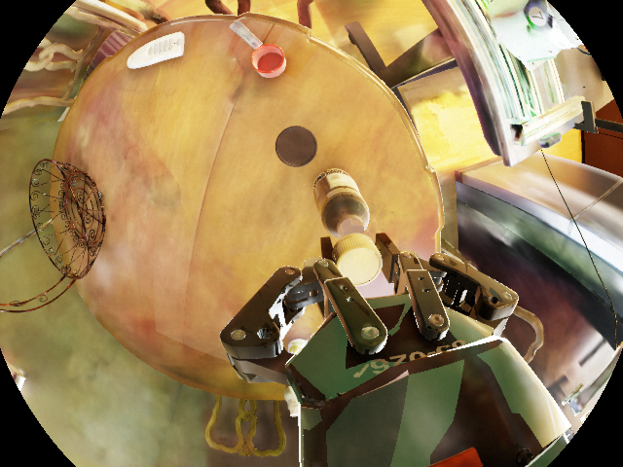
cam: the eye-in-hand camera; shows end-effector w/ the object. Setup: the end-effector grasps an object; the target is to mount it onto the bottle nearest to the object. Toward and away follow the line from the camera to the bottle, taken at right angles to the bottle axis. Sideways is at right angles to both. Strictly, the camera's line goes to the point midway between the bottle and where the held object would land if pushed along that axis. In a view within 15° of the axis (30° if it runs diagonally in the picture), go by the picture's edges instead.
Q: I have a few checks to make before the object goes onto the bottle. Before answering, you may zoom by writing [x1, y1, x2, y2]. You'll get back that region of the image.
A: [290, 190, 390, 290]
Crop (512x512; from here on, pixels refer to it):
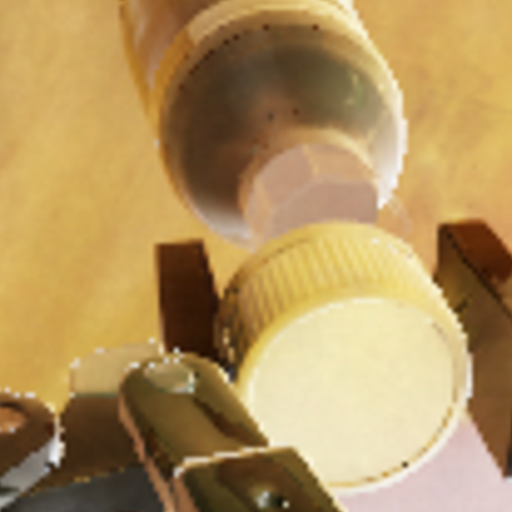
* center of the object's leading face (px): (326, 328)
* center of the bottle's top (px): (335, 245)
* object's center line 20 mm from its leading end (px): (355, 401)
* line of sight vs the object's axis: 31 degrees
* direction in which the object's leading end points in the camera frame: [-0.03, -0.39, 0.92]
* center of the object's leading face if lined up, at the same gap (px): (383, 354)
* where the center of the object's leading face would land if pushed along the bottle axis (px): (287, 221)
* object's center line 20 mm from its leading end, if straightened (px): (353, 403)
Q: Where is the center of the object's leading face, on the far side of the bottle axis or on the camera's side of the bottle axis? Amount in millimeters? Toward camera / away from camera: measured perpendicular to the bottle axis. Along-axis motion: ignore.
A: camera's side, 7.8 mm
